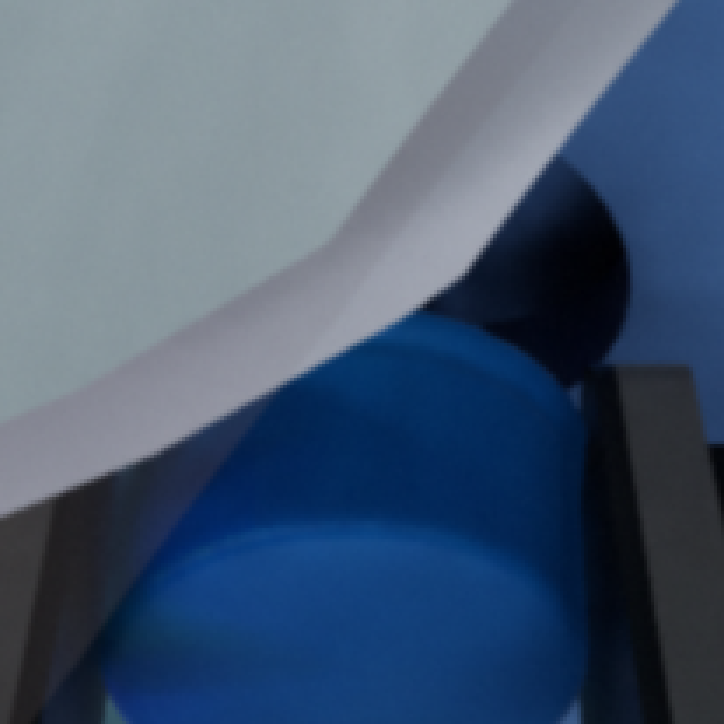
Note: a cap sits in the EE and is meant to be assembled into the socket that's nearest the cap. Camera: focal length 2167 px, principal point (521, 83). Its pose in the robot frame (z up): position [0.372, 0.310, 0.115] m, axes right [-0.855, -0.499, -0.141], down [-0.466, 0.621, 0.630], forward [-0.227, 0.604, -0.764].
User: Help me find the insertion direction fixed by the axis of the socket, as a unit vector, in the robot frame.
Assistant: [0.00, 0.00, -1.00]

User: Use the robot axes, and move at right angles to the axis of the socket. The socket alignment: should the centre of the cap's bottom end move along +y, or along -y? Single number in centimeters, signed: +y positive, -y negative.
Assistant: -0.26

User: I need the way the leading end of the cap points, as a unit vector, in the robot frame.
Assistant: [0.16, 0.09, -0.98]

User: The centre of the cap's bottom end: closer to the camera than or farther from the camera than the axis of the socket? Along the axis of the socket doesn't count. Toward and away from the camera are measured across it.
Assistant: Farther

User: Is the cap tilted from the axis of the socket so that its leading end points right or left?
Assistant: Left
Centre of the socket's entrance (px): (399, 264)
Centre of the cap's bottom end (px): (351, 458)
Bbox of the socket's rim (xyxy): [172, 84, 630, 421]
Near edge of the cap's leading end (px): (394, 289)
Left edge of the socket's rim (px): (171, 204)
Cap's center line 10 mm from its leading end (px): (347, 578)
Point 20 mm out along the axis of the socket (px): (343, 475)
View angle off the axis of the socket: 46°
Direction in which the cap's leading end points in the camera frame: [-0.04, -0.64, 0.77]

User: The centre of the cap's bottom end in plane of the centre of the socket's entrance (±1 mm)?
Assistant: No
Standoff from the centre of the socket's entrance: 1.62 cm
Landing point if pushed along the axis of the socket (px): (395, 290)
